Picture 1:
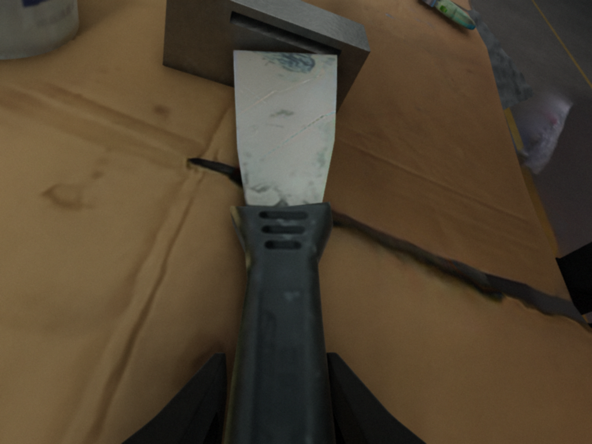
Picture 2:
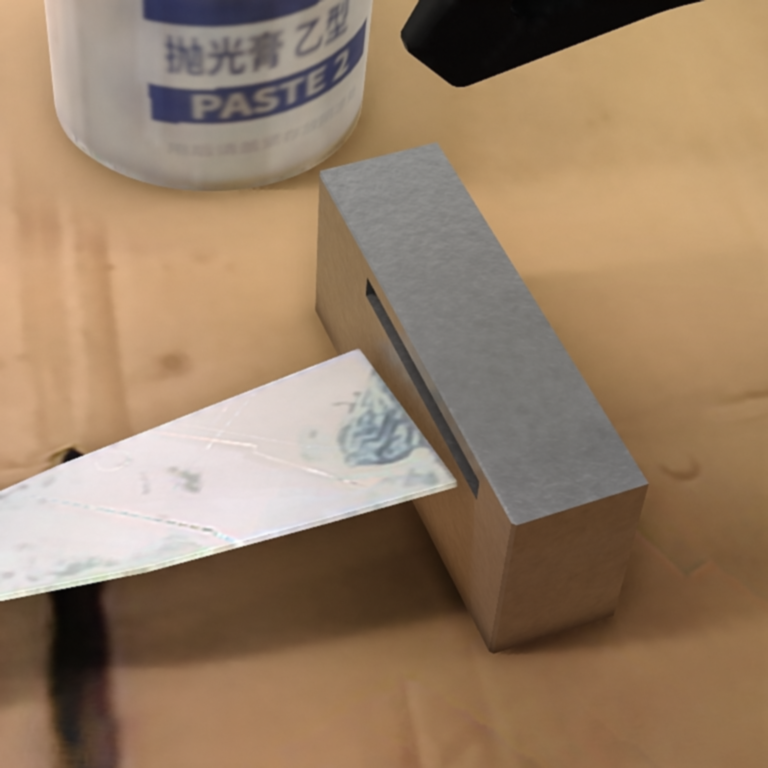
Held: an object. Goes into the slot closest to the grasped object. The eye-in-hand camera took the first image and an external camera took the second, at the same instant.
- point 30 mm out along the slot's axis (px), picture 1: (287, 72)
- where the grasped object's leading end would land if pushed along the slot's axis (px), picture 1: (285, 50)
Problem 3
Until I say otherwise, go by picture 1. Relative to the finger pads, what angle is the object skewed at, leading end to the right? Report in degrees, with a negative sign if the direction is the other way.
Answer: 0.5
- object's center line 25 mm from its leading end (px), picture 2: (286, 452)
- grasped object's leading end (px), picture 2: (406, 413)
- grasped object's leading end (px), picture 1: (285, 53)
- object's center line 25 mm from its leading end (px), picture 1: (284, 85)
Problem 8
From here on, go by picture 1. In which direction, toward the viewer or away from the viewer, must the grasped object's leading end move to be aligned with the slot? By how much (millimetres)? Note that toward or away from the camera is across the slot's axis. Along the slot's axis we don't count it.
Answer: toward, 6.4 mm
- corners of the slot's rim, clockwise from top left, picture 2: (367, 277), (479, 482), (476, 500), (365, 295)
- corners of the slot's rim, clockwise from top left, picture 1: (231, 10), (342, 50), (337, 60), (229, 22)
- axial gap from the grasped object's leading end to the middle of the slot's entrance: 2.9 mm
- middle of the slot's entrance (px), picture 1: (287, 37)
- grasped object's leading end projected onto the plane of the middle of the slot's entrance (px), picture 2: (419, 409)
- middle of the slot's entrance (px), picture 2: (419, 384)
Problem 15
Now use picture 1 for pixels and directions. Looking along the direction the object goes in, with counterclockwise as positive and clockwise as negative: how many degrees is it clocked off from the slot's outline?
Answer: 17.1°
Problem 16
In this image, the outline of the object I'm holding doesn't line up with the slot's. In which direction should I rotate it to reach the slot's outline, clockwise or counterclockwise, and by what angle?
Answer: Clockwise, 17.1°.
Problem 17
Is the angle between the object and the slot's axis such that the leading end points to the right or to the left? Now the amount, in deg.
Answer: right, 0.5°
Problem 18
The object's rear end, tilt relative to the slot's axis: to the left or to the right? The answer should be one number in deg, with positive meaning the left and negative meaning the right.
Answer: 0.5
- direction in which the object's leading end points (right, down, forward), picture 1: [-0.01, -0.84, 0.55]
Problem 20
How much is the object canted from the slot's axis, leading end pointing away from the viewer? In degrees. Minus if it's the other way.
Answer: -2.5
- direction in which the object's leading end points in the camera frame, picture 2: [0.92, -0.30, 0.25]
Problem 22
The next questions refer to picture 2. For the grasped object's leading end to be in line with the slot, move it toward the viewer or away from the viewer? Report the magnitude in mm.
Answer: toward, 4.5 mm
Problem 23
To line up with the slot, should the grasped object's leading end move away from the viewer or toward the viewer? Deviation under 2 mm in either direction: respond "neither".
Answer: toward
